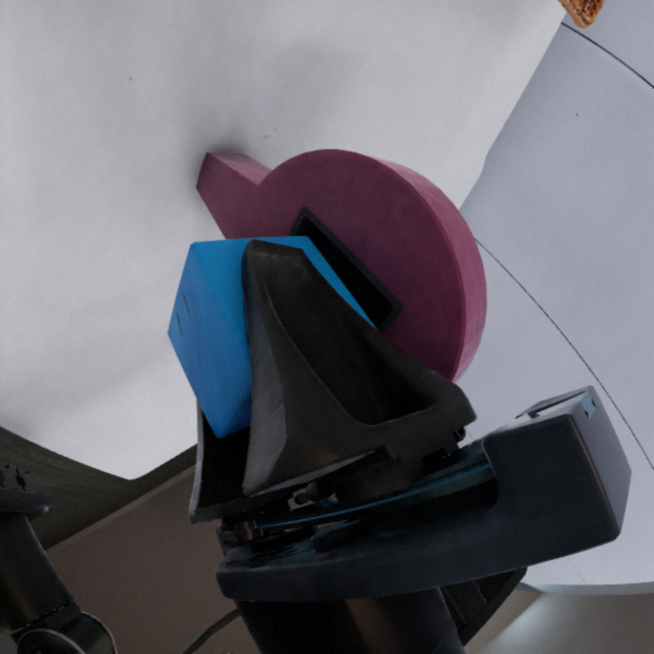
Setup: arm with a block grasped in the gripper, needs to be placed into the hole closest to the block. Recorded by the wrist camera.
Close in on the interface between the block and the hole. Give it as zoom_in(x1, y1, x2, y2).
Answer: zoom_in(130, 140, 440, 450)
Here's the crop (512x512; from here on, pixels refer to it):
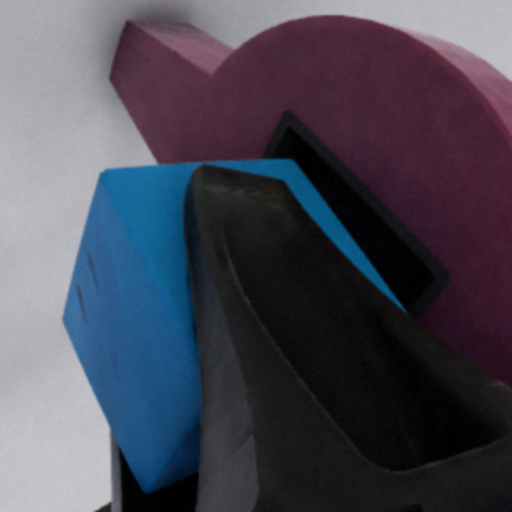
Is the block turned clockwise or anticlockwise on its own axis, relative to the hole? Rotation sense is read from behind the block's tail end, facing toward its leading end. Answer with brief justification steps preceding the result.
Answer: Across its leading end, its midline runs from (251, 225) to (352, 378)
Matched to the hole, that would run from (248, 230) to (356, 375)
So it's rolled about 4° clockwise
Final answer: clockwise
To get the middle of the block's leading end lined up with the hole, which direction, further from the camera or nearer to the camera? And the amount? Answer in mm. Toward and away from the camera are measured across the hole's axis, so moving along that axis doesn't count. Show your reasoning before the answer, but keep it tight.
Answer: Leading end at (298, 297), hole at (307, 272)
Gap along the axis ≈ 3.3 mm
Pushed straight in, it lands at (307, 294)
Its miss has a component of 6.4 px further from the camera
Scale that way ≈ 2.76 px/mm
Offset = 6.4 / 2.76 = 2.3 mm
Final answer: nearer, 2.3 mm
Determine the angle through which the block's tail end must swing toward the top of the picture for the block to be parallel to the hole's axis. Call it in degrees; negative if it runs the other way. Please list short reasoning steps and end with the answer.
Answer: Leading end at (298, 297)
50 mm back along its center line: (117, 346)
If it were straight, that would be at (125, 362)
The difference has a component of 17.8 px toward the top of the picture
At about 5.09 px/mm, that's 17.8 / 5.09 = 3.5 mm
Its tail end leans asin(3.5 / 50) = 4° that way, so its leading end points toward the bottom of the picture
Final answer: -4
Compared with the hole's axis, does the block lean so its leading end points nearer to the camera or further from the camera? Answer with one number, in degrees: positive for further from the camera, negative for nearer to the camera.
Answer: -1
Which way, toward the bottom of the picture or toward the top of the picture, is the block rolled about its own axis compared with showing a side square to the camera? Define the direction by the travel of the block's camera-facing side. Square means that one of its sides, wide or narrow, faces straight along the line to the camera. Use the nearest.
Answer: up
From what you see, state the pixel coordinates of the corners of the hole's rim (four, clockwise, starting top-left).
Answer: (288, 124), (436, 276), (324, 407), (217, 270)
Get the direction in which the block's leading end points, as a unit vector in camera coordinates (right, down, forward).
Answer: [0.69, -0.21, 0.69]
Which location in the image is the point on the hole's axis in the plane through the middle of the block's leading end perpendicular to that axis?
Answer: (298, 275)
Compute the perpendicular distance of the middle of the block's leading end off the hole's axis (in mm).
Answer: 5.8 mm
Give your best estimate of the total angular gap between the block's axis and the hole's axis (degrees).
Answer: 4 degrees
